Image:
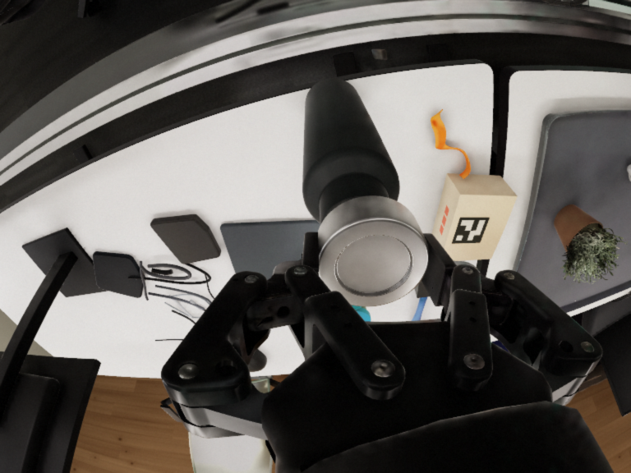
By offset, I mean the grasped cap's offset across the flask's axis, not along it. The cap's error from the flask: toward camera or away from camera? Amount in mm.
Toward camera, 12.4 mm.
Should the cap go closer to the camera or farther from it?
Farther
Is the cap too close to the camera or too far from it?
Too close
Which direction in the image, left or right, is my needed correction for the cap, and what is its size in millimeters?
Left, 3.9 mm
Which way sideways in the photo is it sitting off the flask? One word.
right
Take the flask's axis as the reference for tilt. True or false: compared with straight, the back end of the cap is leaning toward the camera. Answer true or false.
true
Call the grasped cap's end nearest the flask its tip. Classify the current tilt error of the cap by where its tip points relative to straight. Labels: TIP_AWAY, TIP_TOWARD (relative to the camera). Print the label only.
TIP_AWAY
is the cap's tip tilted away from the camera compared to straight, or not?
yes
